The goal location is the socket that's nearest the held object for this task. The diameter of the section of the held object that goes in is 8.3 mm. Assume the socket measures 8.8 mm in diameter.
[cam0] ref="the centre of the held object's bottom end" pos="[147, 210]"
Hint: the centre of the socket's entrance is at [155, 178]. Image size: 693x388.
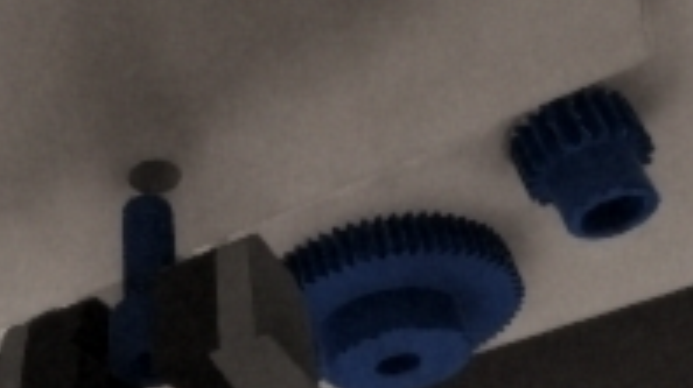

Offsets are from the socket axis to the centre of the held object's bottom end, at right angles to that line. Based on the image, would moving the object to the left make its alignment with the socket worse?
Yes
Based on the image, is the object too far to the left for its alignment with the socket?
Yes
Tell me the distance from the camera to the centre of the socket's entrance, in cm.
13.1 cm
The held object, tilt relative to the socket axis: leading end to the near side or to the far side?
Far side
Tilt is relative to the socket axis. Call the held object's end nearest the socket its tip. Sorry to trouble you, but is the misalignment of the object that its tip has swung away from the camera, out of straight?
Yes
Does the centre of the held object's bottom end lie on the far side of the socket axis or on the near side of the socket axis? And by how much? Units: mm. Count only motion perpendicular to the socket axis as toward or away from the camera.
0 mm
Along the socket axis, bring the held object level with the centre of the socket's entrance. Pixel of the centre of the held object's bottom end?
[145, 178]
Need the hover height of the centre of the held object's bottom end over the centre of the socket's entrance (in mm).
7
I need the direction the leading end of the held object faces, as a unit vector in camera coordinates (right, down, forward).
[-0.07, -0.73, 0.68]
